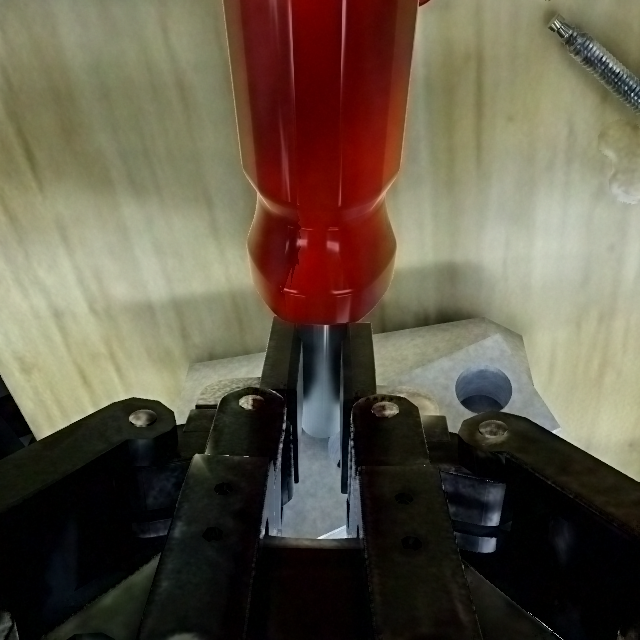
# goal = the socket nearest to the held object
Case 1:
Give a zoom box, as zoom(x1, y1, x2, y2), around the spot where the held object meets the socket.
zoom(220, 300, 440, 520)
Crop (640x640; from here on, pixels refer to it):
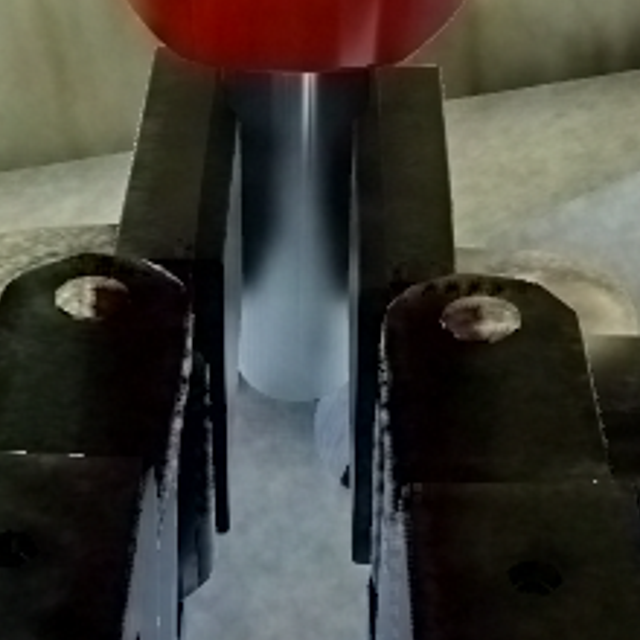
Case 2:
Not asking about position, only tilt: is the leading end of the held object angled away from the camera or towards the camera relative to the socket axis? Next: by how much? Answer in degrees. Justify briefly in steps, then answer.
If it were straight, the held object would be seen about 25° from end-on
It's seen about 34° from end-on
Its back end leans 34 - 25 = 9° away from the camera, so its leading end points towards the camera
Answer: towards, 9 degrees
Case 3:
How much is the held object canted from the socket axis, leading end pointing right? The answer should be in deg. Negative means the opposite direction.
-9
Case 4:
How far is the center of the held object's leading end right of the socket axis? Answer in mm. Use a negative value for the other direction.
-6.6
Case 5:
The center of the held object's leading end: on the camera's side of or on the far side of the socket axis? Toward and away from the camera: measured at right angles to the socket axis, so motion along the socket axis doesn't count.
far side
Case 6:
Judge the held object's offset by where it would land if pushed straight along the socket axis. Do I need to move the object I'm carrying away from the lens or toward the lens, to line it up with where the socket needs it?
I need to move it toward the lens.
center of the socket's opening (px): (396, 423)
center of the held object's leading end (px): (297, 351)
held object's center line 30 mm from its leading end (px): (296, 130)
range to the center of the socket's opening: 18.9 cm
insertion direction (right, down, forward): [0.13, 0.53, 0.84]
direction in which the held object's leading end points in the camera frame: [0.00, 0.67, 0.74]
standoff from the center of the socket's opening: 2.6 mm
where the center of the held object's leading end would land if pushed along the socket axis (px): (301, 364)
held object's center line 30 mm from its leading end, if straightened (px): (245, 187)
